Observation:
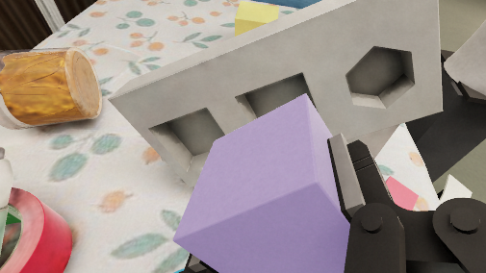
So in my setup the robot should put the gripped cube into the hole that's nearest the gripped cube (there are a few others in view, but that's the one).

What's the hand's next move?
Turn the gripped cube 9 degrees clockwise, as seen from its tail end. Shift the gripped cube 2 mm left and 16 mm farther from the camera. Then slide it straight in.
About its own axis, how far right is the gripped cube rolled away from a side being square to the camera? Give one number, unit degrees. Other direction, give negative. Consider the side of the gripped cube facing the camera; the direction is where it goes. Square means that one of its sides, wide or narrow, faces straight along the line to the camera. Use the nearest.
-32
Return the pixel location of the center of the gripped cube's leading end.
(285, 154)
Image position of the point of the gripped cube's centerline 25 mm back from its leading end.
(285, 194)
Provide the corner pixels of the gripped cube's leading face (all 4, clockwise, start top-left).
(213, 140), (305, 92), (352, 167), (270, 200)
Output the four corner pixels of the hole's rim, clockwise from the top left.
(234, 96), (302, 72), (324, 128), (264, 147)
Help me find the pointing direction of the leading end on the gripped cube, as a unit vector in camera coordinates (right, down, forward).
[-0.01, -0.53, 0.85]
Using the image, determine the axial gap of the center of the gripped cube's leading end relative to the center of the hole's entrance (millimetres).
61
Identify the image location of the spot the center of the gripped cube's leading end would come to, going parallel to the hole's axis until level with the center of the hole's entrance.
(284, 95)
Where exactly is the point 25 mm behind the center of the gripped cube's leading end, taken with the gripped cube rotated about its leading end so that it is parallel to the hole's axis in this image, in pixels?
(286, 196)
